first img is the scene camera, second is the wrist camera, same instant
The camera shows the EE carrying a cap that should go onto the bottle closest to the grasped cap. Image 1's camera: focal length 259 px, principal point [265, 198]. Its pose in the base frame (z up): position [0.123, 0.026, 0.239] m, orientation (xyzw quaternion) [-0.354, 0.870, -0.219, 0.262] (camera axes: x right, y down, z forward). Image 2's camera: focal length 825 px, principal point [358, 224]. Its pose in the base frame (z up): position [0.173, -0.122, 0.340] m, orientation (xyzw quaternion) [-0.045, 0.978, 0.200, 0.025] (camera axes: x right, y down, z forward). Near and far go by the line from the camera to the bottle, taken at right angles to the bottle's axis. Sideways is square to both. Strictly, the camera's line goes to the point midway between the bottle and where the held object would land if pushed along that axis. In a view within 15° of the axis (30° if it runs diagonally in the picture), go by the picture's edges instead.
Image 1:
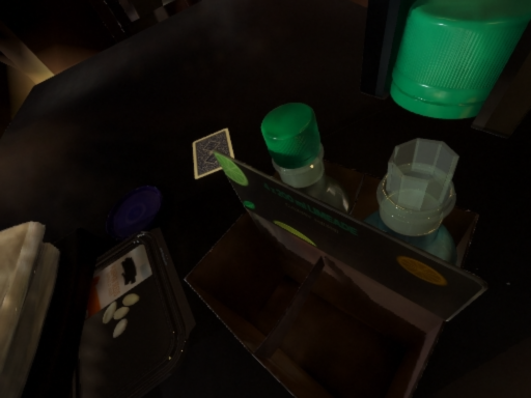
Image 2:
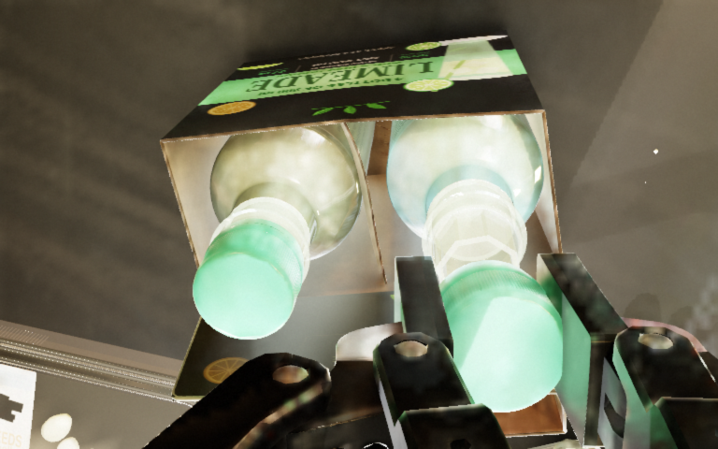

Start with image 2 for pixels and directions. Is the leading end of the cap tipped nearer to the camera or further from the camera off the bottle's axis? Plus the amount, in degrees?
9 degrees further
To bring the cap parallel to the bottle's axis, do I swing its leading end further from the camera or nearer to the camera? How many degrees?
9 degrees nearer
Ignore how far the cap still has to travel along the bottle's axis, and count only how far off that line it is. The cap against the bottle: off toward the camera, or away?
toward the camera
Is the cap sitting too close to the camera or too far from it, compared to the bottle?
Too close
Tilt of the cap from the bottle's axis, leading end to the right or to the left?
left
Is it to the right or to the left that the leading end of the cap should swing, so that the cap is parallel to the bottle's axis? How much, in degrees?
6 degrees right
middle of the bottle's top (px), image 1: [422, 159]
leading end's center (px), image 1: [440, 92]
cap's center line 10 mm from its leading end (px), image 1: [456, 51]
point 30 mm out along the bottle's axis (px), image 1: [442, 74]
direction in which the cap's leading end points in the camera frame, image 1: [0.14, 0.64, 0.76]
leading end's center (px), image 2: [486, 316]
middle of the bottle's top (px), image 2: [479, 274]
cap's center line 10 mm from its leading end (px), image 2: [494, 334]
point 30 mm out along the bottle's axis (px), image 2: [489, 341]
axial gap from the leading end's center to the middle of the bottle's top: 24 mm
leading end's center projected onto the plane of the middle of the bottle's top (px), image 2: [479, 266]
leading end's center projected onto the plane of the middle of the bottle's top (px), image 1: [425, 155]
